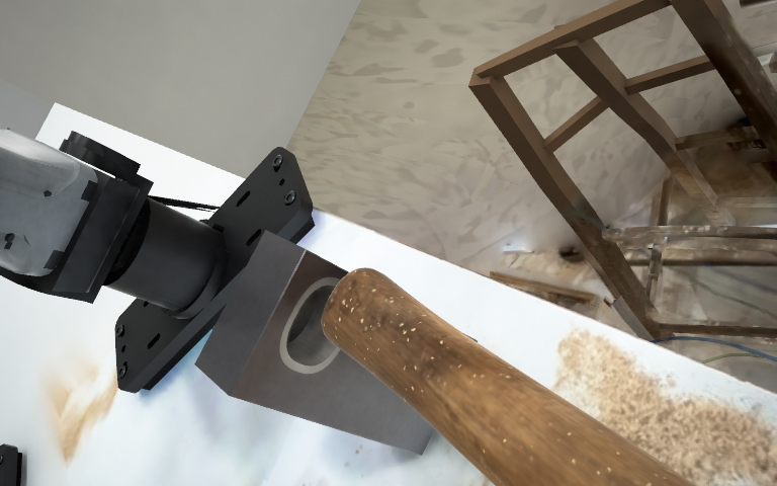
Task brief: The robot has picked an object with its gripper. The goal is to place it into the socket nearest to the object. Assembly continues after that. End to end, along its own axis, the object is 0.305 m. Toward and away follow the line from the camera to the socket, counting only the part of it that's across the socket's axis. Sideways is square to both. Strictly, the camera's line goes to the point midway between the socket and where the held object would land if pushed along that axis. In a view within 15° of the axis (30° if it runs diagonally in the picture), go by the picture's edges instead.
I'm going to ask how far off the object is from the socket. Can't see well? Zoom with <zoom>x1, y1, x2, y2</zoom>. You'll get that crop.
<zoom>240, 26, 700, 486</zoom>
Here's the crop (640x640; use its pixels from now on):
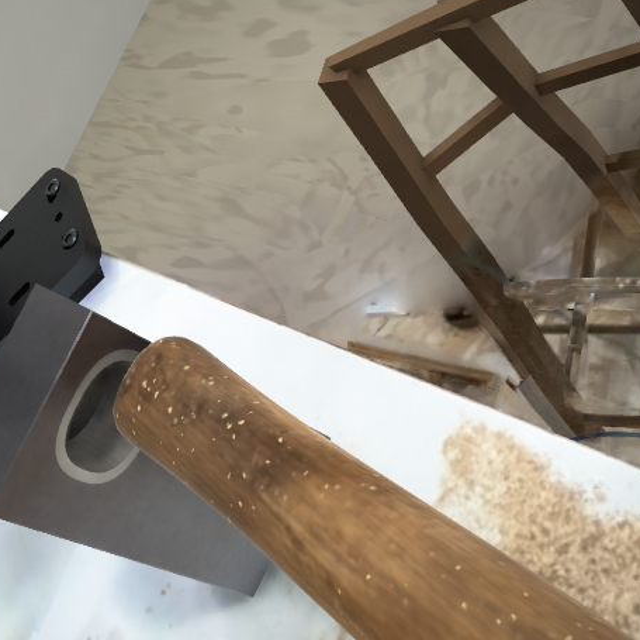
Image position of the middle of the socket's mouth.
x=111, y=417
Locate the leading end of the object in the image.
x=152, y=383
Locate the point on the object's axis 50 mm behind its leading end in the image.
x=253, y=463
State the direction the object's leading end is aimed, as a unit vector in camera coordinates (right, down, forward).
[-0.51, -0.29, 0.81]
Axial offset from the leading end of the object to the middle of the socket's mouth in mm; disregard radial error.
6 mm
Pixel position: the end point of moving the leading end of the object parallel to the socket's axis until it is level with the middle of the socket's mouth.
x=138, y=376
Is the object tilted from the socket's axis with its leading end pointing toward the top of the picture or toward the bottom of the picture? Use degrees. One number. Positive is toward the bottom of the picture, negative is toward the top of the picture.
-5.9
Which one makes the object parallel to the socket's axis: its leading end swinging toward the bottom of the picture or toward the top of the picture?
Down
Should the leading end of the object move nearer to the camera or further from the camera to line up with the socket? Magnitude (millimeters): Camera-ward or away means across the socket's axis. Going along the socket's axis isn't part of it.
Nearer, 1 mm
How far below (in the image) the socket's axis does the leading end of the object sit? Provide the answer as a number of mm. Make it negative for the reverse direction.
-13
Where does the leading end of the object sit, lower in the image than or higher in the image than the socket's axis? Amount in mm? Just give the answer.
Higher, 13 mm
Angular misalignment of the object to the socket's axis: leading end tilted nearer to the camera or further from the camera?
Further
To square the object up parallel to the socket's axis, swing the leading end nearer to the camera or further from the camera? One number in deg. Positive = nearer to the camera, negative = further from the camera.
5.0
